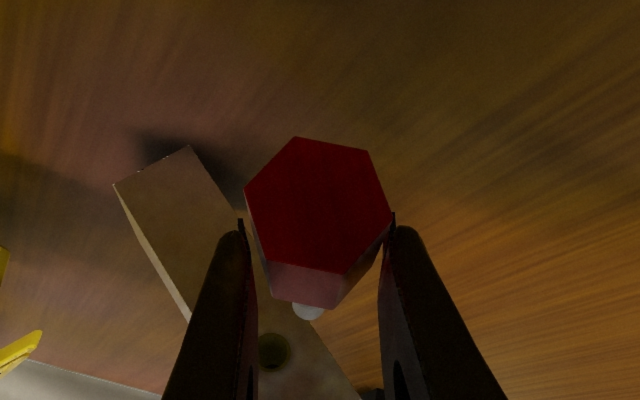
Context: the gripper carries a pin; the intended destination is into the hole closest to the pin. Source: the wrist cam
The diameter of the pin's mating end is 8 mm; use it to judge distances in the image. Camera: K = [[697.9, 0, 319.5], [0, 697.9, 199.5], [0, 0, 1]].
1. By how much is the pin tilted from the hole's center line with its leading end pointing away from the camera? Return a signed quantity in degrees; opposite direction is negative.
9
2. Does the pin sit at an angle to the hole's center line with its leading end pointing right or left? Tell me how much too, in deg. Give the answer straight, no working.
Right, 1 degree
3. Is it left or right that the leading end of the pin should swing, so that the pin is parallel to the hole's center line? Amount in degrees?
Left, 1 degree
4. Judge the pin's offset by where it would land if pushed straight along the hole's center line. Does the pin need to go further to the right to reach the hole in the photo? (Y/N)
N
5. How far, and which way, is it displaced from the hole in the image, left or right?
9.3 mm right
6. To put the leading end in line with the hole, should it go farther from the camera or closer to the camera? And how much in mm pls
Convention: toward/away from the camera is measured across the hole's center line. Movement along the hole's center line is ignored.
Closer, 6.0 mm
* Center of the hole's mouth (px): (270, 352)
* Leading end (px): (308, 304)
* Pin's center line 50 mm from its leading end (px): (313, 253)
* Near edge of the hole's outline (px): (270, 368)
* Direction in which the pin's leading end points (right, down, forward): [-0.03, 0.32, 0.95]
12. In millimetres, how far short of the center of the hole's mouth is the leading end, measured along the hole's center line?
Unclear when looking along the axis: roughly 8 to 28 mm. A side view would settle it.
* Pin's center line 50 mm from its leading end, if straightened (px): (317, 213)
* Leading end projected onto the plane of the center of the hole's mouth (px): (306, 330)
